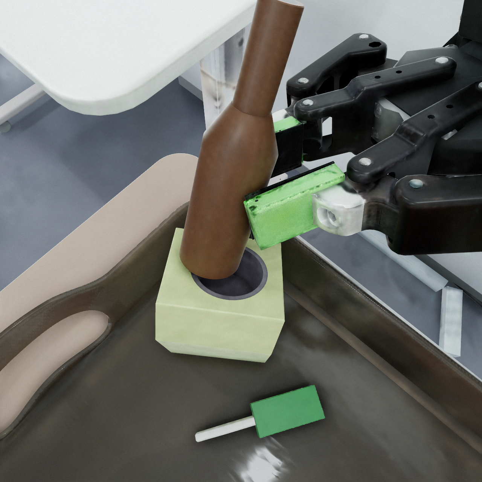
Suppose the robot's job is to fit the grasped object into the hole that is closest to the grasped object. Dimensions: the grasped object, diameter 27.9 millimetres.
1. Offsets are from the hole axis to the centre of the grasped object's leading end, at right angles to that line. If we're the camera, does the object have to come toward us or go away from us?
toward us
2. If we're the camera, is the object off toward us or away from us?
away from us
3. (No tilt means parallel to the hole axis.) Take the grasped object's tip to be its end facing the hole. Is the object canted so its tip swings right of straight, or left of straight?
Left
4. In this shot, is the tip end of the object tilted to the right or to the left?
It's tilted to the left.
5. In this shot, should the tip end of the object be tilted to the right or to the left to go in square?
It should be tilted to the right.
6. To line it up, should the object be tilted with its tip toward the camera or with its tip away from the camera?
Tilt it 2° with its tip away from the camera.
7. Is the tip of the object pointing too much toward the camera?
Yes
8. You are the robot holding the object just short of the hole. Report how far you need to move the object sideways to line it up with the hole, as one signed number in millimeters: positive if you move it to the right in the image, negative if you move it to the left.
+9.8 mm
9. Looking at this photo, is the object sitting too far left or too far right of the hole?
It's sitting too far left.
